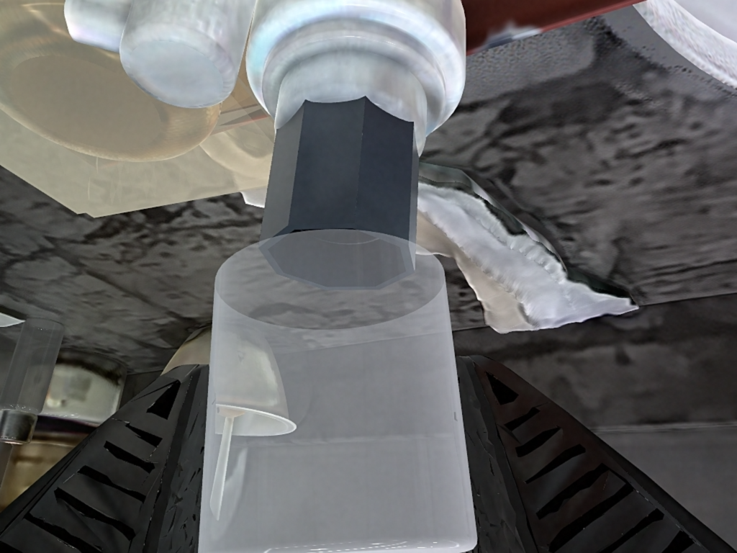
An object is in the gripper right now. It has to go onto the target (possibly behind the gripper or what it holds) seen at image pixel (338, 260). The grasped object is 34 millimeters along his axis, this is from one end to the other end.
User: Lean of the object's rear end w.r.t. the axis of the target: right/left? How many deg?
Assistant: Right, 7 degrees
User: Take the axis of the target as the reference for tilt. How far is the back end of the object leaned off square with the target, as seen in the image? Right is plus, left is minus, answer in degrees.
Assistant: 7°
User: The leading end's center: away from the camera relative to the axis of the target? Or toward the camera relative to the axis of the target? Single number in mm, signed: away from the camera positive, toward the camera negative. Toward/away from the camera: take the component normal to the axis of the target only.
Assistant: -12.7
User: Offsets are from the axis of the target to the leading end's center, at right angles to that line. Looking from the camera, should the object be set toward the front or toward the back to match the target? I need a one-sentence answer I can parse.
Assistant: It should be set toward the back.
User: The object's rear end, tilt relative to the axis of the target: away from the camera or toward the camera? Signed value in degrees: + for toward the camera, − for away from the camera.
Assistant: 3
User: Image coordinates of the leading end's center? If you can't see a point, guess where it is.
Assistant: (331, 287)
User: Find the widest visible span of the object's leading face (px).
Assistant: 229 px
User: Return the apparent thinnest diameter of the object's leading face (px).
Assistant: 100 px
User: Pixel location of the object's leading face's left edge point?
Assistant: (215, 288)
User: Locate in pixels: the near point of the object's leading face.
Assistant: (335, 229)
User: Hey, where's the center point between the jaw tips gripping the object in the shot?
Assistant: (334, 368)
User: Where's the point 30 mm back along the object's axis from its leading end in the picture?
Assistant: (338, 519)
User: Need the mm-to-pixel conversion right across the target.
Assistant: 6.1
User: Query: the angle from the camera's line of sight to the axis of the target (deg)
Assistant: 64 degrees
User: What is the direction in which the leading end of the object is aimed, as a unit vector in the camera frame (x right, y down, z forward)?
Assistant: [-0.06, -0.89, 0.44]
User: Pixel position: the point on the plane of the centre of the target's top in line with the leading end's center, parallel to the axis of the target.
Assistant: (337, 222)
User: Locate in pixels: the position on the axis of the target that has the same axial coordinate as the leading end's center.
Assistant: (332, 319)
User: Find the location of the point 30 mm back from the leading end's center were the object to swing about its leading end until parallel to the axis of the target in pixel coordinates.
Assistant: (308, 520)
